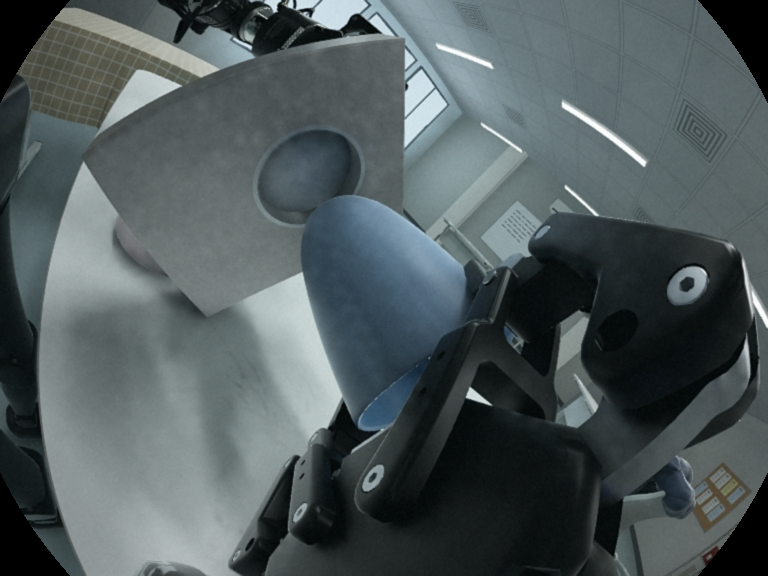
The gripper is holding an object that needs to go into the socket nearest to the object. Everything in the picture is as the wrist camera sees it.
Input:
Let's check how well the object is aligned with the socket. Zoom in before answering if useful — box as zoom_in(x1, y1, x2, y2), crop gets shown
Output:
zoom_in(170, 70, 510, 410)
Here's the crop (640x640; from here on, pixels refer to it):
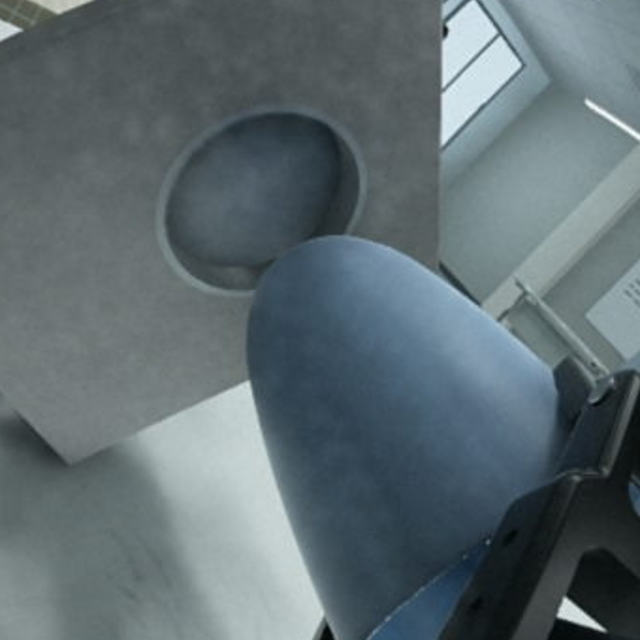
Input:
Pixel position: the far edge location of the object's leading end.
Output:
(347, 341)
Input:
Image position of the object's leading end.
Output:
(320, 298)
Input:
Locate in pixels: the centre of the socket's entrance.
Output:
(266, 208)
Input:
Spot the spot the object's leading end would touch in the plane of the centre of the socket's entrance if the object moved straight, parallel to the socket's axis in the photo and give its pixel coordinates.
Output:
(304, 274)
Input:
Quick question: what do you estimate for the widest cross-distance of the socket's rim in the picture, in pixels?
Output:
206 px
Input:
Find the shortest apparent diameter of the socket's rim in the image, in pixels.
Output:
164 px
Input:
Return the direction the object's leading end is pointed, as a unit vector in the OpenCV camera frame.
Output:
[-0.46, -0.68, 0.57]
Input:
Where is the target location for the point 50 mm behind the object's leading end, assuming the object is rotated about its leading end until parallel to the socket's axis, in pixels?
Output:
(392, 410)
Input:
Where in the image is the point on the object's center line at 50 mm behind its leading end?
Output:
(388, 402)
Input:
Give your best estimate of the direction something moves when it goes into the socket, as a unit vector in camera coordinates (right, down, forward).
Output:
[-0.48, -0.72, 0.50]
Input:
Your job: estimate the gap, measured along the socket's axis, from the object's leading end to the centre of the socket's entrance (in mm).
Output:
13.6 mm
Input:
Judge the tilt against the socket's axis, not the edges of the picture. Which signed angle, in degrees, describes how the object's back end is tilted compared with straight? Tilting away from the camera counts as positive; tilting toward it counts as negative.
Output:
-5°
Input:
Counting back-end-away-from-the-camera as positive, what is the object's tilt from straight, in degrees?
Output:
-5 degrees
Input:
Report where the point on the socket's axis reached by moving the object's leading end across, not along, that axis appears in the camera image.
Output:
(280, 230)
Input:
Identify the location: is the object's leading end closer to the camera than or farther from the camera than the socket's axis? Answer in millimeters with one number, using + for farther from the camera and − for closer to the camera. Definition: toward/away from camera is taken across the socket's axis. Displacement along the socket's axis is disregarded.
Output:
32.1
